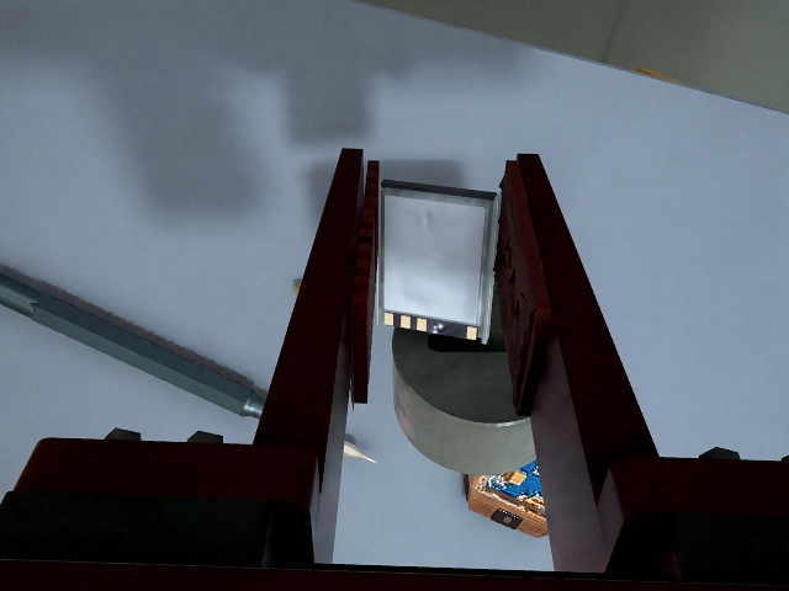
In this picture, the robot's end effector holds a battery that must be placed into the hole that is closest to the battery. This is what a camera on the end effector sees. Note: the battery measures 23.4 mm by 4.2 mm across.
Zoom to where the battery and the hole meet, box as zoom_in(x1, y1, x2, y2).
zoom_in(200, 120, 600, 520)
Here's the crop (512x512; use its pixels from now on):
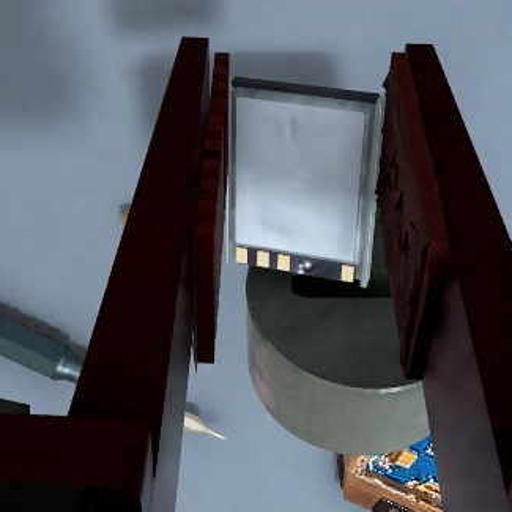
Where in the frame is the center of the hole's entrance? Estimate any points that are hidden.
(365, 284)
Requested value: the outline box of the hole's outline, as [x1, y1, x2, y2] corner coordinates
[290, 271, 440, 298]
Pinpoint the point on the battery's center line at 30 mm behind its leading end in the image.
(303, 94)
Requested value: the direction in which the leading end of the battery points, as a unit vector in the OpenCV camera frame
[-0.01, 0.88, 0.48]
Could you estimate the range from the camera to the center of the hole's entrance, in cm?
15.5 cm
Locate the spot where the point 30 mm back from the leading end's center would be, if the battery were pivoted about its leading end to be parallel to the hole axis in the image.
(301, 139)
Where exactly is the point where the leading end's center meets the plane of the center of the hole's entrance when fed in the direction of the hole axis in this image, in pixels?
(294, 293)
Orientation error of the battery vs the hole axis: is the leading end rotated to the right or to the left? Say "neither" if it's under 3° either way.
neither
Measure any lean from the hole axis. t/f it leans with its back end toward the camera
false
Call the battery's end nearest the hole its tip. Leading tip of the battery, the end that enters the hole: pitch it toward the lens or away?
Away
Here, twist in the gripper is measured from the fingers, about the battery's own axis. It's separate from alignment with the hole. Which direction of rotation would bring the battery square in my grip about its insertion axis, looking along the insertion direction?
Counterclockwise
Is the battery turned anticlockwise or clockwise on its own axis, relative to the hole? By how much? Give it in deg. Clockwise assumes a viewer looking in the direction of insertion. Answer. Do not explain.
Clockwise, 17°
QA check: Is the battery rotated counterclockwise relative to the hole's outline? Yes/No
No
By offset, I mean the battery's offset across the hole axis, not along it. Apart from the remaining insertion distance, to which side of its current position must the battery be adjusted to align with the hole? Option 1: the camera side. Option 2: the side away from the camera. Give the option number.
2
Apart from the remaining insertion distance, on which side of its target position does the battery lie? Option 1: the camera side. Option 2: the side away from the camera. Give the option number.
1
